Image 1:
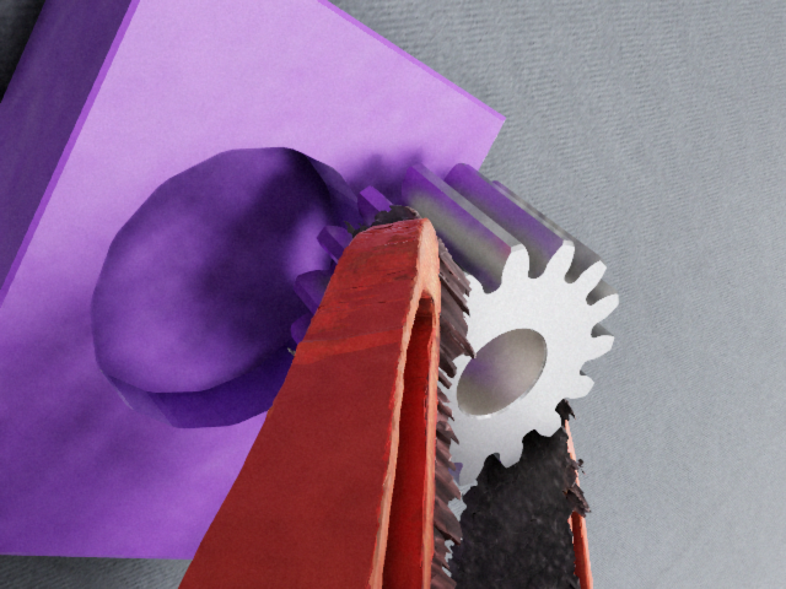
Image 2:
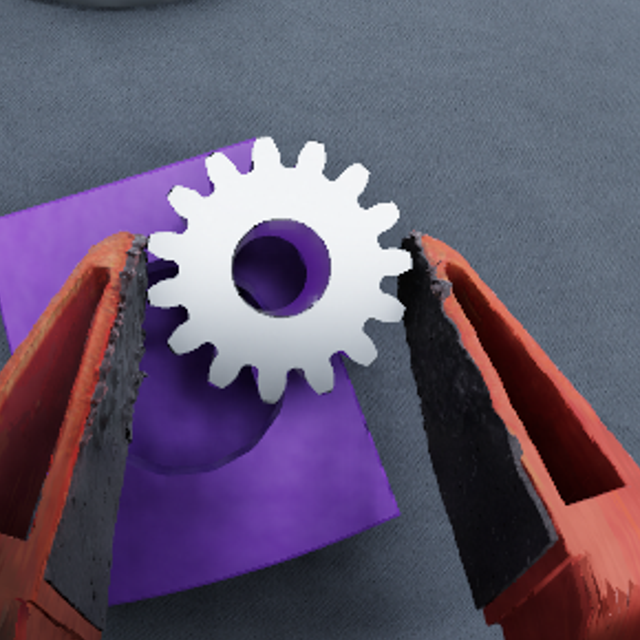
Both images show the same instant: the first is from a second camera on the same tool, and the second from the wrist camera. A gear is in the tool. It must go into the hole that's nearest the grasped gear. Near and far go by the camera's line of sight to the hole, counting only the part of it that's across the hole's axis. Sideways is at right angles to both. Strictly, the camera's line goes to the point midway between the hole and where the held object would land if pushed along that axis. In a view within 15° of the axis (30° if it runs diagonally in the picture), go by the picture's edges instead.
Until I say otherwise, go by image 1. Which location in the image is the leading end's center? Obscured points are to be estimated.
(409, 282)
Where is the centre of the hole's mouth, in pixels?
(244, 295)
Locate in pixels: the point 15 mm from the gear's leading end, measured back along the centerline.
(461, 333)
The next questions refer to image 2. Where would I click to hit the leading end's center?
(268, 273)
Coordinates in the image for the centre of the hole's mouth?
(175, 367)
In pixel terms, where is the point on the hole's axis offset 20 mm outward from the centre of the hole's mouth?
(164, 367)
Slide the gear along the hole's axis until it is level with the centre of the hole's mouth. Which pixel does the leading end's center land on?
(266, 277)
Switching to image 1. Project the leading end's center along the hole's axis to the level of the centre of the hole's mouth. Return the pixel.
(388, 267)
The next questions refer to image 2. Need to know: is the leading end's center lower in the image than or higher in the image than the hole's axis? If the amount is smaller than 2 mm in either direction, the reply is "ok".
Higher
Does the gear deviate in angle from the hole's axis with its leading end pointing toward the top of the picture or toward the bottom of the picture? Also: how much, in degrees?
Up, 8°
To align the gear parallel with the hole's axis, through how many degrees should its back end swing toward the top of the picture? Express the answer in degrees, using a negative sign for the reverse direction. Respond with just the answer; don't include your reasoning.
8
